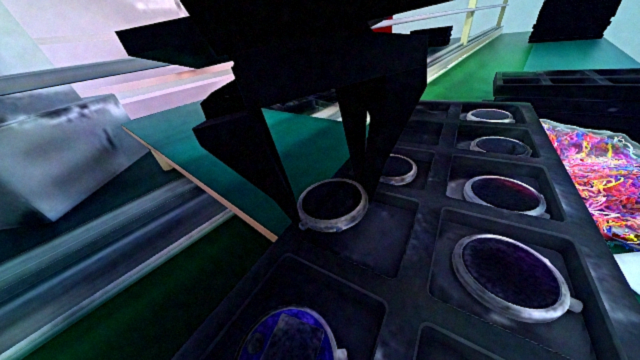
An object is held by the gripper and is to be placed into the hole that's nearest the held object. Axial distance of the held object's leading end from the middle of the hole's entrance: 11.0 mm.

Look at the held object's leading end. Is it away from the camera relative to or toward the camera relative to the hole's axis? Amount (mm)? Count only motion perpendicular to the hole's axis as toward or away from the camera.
away, 0.4 mm
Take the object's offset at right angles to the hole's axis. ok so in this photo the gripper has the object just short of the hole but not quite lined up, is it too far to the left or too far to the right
too far to the left
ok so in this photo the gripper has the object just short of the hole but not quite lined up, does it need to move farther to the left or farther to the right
farther to the right
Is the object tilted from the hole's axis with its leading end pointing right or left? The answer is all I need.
right
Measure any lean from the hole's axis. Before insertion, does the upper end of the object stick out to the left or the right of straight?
left
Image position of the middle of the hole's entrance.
(362, 218)
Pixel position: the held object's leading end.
(333, 206)
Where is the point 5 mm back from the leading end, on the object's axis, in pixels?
(331, 201)
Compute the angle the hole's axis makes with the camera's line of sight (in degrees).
44°
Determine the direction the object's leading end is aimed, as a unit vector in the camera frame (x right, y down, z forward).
[0.20, 0.81, 0.55]
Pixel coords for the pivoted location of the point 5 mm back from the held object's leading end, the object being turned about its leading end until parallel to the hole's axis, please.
(332, 201)
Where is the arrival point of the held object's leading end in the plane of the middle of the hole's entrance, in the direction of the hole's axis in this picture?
(334, 218)
